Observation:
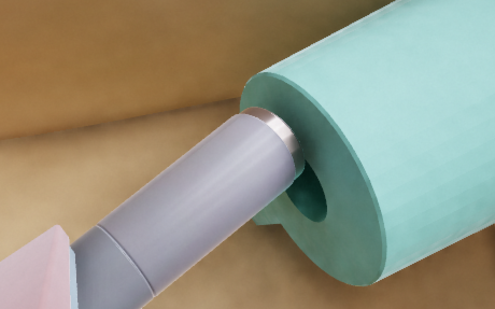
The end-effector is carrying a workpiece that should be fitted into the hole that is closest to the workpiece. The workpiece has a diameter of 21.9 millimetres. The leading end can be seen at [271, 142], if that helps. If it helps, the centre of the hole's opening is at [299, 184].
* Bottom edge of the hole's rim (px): [319, 222]
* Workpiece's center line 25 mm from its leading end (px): [194, 205]
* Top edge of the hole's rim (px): [279, 145]
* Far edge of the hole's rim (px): [284, 189]
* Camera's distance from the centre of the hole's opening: 13.4 cm
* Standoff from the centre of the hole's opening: 5 mm
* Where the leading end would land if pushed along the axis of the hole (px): [289, 133]
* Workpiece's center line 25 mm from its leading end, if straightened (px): [179, 190]
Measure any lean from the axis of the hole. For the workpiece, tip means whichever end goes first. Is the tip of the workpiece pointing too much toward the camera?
No
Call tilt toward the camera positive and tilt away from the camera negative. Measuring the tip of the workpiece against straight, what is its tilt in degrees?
-8.5°
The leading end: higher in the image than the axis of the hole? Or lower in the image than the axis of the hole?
Higher
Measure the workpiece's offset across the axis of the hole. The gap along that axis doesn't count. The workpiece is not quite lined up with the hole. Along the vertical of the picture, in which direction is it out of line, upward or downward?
Upward
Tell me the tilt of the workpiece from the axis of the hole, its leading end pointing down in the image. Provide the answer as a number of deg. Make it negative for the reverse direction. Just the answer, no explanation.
-11.3
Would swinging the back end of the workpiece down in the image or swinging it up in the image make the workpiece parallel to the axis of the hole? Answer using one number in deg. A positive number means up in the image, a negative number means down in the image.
11.3
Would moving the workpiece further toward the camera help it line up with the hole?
No
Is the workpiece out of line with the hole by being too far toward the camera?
Yes
